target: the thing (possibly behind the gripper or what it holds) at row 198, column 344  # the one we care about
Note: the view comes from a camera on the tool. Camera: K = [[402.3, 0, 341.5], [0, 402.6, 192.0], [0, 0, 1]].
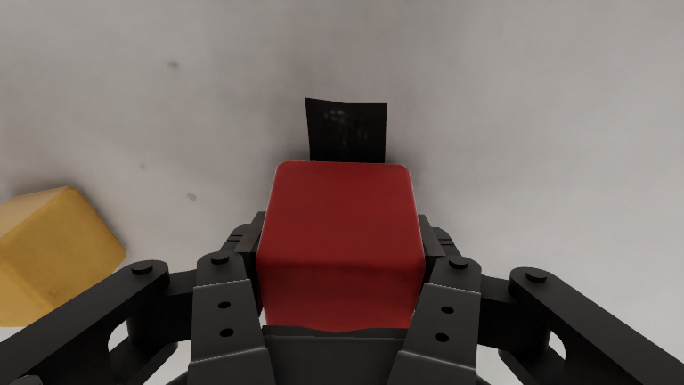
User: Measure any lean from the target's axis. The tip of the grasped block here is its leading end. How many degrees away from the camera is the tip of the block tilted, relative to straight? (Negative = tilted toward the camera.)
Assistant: -2°

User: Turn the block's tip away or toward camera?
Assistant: away

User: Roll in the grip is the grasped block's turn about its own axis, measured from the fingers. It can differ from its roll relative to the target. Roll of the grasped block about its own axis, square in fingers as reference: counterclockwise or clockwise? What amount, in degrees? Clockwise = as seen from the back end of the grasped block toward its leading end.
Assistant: Clockwise, 1°

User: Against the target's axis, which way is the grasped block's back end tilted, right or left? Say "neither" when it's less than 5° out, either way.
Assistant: Right

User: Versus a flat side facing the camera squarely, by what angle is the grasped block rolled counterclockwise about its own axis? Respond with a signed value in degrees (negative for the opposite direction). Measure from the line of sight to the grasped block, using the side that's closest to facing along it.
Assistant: -1

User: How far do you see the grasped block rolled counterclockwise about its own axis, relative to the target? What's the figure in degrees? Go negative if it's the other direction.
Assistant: -1
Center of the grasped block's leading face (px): (341, 206)
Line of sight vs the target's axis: 38°
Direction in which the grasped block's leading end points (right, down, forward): [0.02, -0.66, 0.75]
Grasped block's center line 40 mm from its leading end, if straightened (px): (316, 282)
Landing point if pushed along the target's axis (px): (345, 197)
